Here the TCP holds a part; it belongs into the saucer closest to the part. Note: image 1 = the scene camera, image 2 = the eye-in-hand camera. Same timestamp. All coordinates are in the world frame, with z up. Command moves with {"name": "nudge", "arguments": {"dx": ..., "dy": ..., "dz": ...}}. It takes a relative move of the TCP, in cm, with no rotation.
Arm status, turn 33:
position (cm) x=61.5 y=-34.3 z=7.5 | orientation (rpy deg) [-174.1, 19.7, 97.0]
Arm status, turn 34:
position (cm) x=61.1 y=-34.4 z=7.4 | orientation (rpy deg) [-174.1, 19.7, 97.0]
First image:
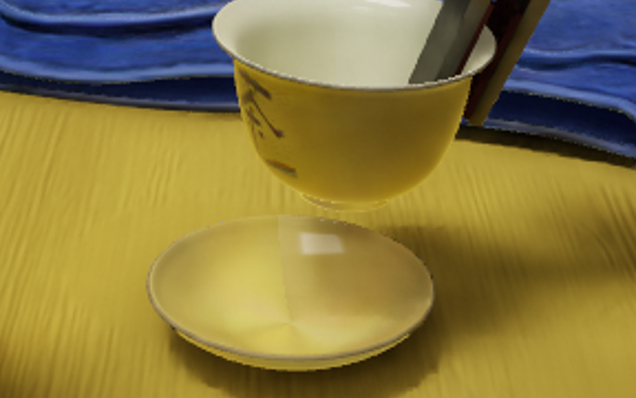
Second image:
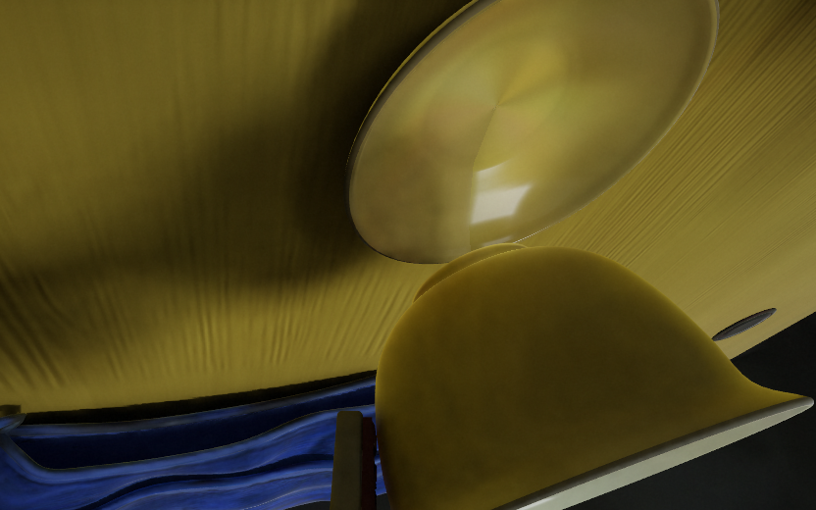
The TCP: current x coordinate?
61.1
